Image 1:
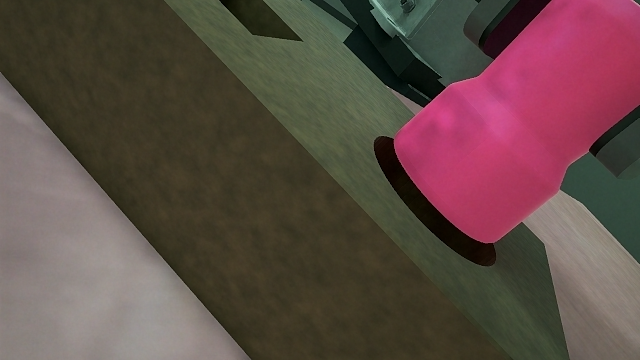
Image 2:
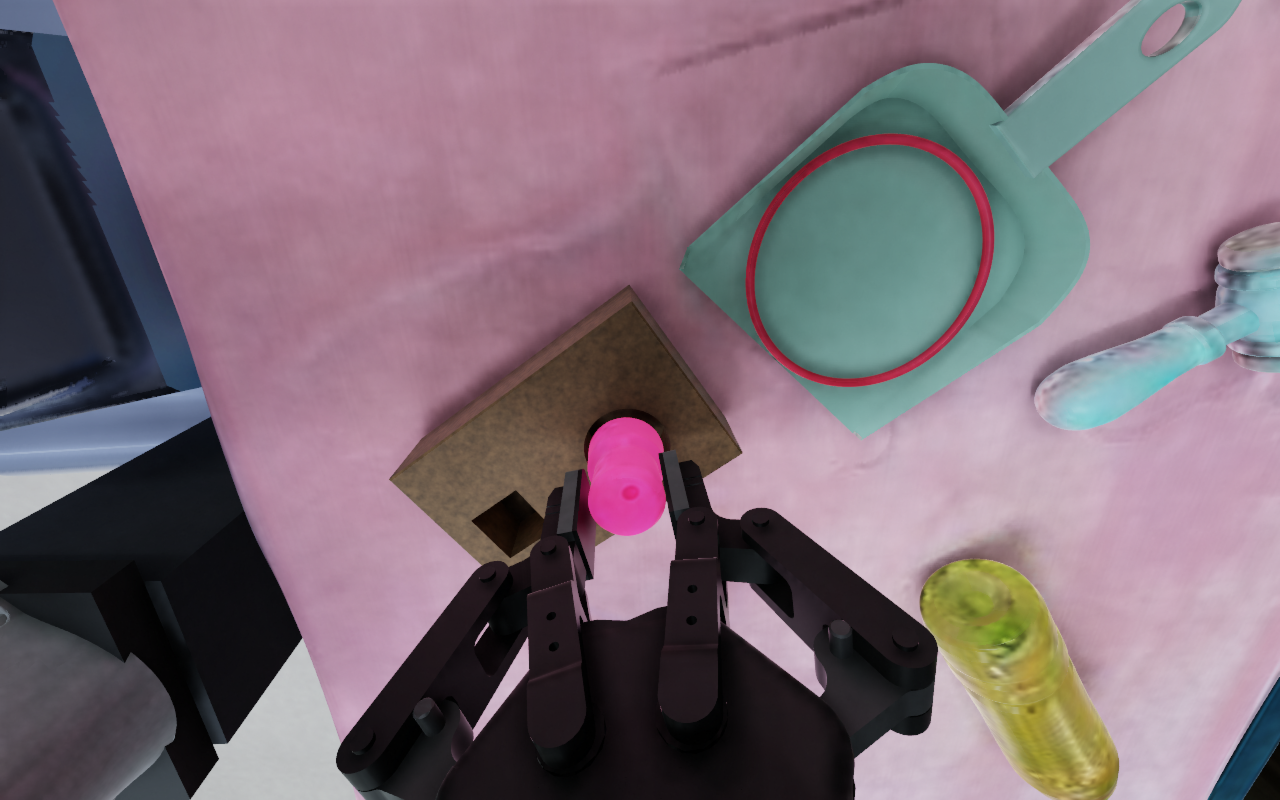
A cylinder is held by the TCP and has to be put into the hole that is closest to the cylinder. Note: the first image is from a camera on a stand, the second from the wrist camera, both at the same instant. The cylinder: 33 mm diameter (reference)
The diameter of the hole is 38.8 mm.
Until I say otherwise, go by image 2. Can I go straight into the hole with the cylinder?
Not yet. Tilt the cylinder's rear end 3 degrees further from the camera, pivoting on its leading end. Then slide it straight in.
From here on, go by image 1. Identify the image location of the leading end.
(440, 189)
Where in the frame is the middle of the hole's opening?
(435, 196)
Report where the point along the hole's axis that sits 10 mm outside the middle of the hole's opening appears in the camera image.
(468, 167)
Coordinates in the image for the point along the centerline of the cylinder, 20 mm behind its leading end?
(510, 129)
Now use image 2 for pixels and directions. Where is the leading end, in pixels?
(626, 450)
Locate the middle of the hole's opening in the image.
(627, 448)
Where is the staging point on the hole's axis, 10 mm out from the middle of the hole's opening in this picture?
(627, 459)
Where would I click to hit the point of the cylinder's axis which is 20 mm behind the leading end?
(626, 471)
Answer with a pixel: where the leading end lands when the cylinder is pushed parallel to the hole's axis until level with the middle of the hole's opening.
(626, 448)
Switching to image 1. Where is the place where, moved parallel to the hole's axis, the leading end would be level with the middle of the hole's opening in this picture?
(434, 194)
